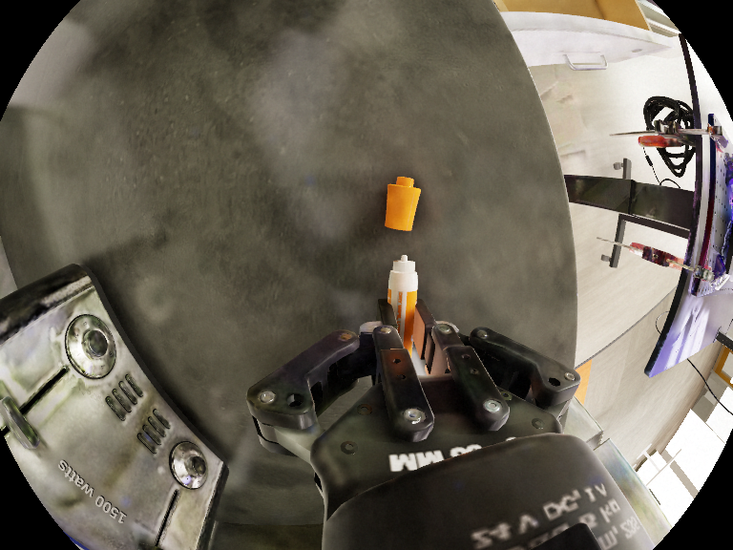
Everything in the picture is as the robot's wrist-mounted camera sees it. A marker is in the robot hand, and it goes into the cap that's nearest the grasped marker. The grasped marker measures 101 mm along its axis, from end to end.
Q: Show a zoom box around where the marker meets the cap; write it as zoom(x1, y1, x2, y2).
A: zoom(340, 210, 460, 330)
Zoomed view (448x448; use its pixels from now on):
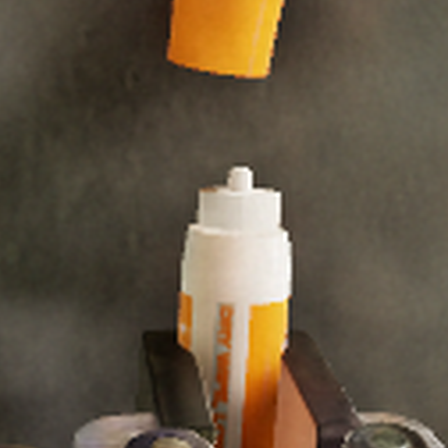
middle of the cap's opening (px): (217, 65)
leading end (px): (241, 166)
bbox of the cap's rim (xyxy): [172, 56, 262, 75]
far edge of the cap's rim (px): (219, 59)
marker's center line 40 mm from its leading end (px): (226, 412)
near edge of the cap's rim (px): (215, 71)
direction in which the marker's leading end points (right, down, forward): [0.04, -0.99, -0.15]
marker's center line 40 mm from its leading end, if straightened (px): (199, 394)
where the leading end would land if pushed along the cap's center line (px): (257, 72)

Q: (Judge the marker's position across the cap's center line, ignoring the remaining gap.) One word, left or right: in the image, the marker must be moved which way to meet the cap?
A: left

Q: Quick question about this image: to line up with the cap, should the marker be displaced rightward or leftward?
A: It should be displaced leftward.

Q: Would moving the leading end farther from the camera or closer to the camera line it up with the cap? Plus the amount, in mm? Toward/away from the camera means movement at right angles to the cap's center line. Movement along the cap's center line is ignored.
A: Unclear from this view: somewhere between 11.0 mm closer and 5.0 mm farther. I'd look again from closer, or from another side.

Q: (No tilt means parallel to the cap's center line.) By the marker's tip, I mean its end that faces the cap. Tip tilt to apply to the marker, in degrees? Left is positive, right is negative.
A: -7°

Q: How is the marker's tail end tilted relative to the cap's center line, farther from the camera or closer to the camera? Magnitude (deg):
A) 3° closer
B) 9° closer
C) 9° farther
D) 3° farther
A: B
